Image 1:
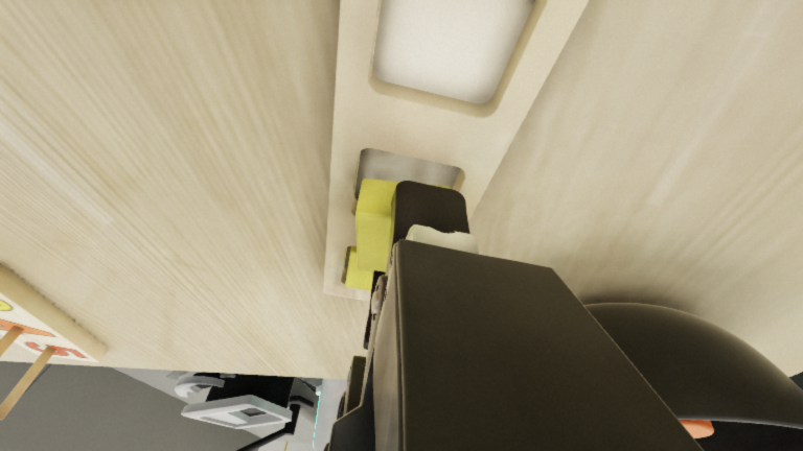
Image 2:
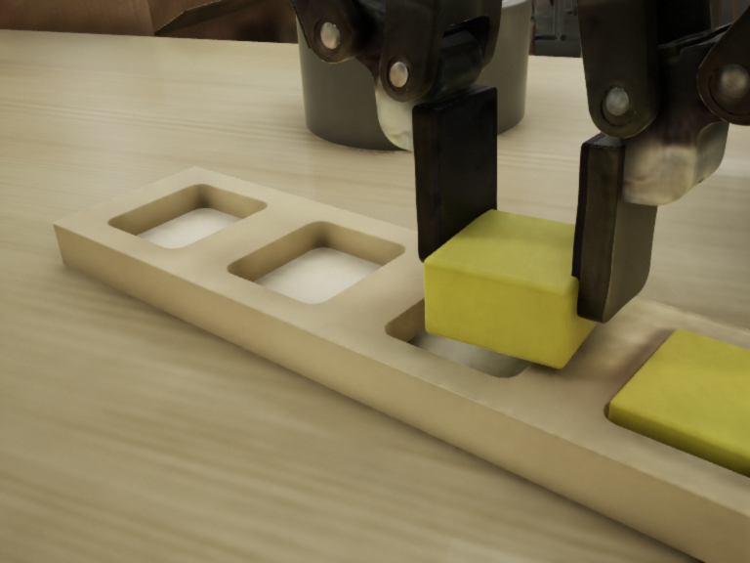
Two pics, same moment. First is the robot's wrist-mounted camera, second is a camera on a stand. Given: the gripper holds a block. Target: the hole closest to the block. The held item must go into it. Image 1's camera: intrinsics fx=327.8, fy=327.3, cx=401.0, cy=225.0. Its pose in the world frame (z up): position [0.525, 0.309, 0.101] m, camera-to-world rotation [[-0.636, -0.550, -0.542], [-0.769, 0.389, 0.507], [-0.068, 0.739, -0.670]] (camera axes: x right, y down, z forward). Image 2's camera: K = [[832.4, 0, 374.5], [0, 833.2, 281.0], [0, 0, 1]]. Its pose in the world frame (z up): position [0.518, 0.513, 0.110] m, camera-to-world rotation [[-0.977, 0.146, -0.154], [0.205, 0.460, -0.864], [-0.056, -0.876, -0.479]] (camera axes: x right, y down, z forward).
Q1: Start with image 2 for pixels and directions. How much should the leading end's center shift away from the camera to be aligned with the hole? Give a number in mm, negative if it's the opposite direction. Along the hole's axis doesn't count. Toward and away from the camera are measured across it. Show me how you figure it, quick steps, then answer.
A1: Image 2: leading end at (520, 318), hole at (487, 317)
Image 1: leading end at (403, 212), hole at (404, 195)
Let g be the gap along the axis, d the offset away from image 2's camera, and s the offset to the right in image 2
s ≈ 7.0 mm
In image 2 it looks -0.2 mm out along the axis: 0.85 g + 0.52 d - 0.01 s = -0.2
In image 1 it looks 0.3 mm across the axis (right is positive): 0.92 d + 0.39 s = 0.3
Solving: g = 1.5 mm, d = -2.6 mm
Final answer: 2.6
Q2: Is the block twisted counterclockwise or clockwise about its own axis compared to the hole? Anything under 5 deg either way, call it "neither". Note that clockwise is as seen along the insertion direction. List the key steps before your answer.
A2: Across its leading end, its midline runs from (456, 302) to (589, 336)
Matched to the hole, that would run from (461, 299) to (585, 340)
So it's rolled about 7° counterclockwise
Final answer: Counterclockwise
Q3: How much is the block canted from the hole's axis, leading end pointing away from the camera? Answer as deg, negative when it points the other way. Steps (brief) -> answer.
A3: If it were straight, the block would be seen about 59° from end-on
It's seen about 60° from end-on
Its tail end leans 60 - 59 = 1° away from the camera, so its leading end points toward the camera
Final answer: -1
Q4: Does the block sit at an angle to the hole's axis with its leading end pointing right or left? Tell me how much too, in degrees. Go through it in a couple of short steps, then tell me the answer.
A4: Leading end at (520, 318)
10 mm back along its center line: (521, 277)
If it were straight, that would be at (521, 277)
The difference has a component of 0.1 px right
At about 4.85 px/mm, that's 0.1 / 4.85 = 0.0 mm
Its tail end leans asin(0.0 / 10) = 0° that way
Final answer: 0 deg
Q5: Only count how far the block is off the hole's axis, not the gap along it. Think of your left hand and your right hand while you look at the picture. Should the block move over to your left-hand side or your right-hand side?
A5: It should move over to the left-hand side.
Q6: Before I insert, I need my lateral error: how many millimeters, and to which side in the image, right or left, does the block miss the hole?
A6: 7.0 mm, right
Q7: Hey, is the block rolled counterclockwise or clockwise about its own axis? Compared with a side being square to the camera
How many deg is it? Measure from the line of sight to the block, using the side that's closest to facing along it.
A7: Clockwise, 23 deg
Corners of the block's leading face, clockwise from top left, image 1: (362, 176), (451, 185), (437, 242), (362, 235)
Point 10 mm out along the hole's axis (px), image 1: (402, 215)
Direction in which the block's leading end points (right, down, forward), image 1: [0.05, -0.74, 0.68]
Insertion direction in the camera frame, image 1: [0.07, -0.74, 0.67]
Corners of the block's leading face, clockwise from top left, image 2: (423, 334), (486, 275), (613, 304), (562, 372)
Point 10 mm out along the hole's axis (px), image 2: (488, 277)
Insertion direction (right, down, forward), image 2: [0.06, 0.88, 0.48]
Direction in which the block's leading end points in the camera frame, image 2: [0.05, 0.89, 0.46]
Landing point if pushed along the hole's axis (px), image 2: (520, 324)
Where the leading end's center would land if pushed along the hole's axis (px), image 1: (403, 209)
